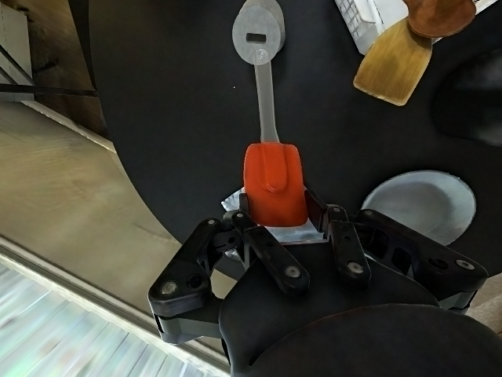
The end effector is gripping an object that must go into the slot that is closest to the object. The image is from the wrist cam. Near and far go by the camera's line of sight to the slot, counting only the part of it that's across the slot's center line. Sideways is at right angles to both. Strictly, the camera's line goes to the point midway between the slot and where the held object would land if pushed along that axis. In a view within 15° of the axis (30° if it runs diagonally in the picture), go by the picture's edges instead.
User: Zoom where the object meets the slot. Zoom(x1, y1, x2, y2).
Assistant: zoom(210, 10, 310, 110)
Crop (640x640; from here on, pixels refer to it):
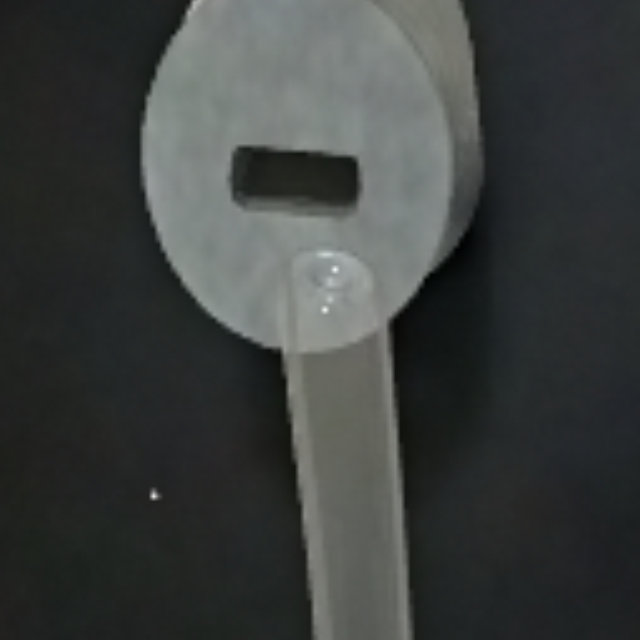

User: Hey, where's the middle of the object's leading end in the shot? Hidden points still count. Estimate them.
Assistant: (325, 255)

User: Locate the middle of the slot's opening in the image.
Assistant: (294, 183)

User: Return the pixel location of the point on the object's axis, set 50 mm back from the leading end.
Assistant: (341, 403)

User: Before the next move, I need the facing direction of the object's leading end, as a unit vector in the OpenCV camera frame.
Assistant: [-0.05, -0.91, 0.41]

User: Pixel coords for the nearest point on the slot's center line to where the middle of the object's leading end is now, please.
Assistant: (283, 211)

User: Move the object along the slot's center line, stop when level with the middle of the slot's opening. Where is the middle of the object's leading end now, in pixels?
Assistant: (335, 226)

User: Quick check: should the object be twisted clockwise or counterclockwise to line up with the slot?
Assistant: counterclockwise

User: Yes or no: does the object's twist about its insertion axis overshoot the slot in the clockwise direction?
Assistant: Yes

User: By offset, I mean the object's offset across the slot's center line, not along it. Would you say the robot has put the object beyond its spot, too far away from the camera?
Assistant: Yes

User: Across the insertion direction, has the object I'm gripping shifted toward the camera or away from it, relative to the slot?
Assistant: It has shifted away from the camera.

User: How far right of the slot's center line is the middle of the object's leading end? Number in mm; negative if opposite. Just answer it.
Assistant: 11.5

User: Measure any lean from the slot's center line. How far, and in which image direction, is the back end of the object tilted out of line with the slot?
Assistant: 14.6° to the right
